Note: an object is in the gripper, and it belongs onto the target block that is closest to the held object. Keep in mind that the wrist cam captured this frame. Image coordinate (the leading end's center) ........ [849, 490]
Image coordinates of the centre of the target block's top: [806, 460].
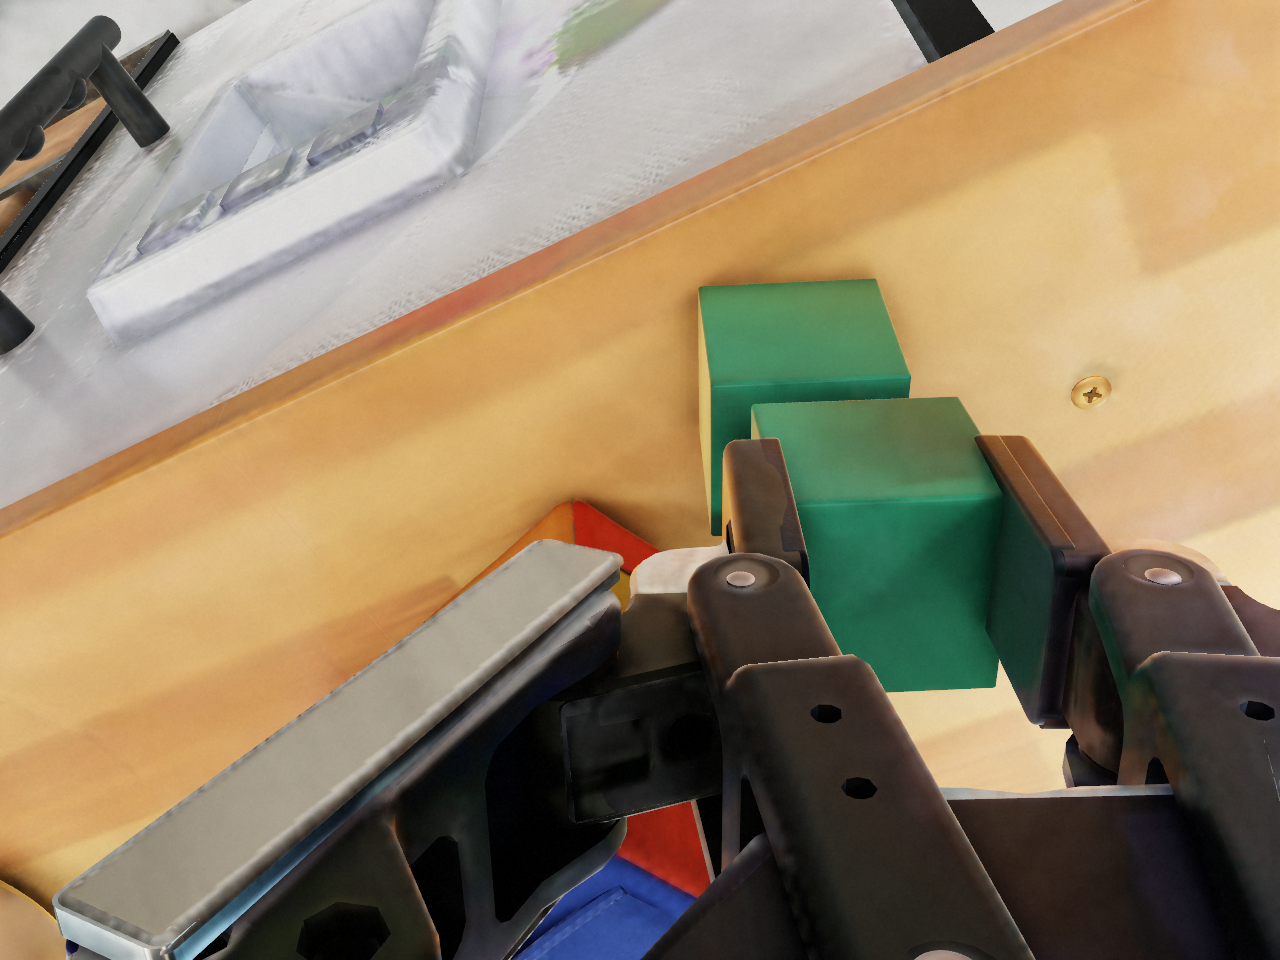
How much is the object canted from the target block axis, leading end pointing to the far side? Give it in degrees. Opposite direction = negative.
9
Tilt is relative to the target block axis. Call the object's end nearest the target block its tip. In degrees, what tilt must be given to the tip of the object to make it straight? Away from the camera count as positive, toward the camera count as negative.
-9°
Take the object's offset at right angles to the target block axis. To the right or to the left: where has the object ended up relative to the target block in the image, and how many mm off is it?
To the right, 5 mm
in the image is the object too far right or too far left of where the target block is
too far right
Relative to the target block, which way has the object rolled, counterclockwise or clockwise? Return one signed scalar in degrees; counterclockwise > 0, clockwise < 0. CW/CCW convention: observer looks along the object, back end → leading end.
-1
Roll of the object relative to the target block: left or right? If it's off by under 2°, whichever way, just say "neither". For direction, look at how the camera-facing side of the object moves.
neither
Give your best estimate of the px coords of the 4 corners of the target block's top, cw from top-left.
[709, 384], [913, 374], [895, 530], [710, 539]
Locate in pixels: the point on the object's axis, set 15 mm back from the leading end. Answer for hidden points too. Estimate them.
[870, 543]
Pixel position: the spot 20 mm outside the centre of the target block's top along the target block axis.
[825, 547]
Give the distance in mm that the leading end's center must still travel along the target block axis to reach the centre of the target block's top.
9 mm
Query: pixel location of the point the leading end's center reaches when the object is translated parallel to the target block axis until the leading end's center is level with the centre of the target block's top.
[840, 452]
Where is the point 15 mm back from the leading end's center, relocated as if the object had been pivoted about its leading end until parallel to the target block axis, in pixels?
[867, 559]
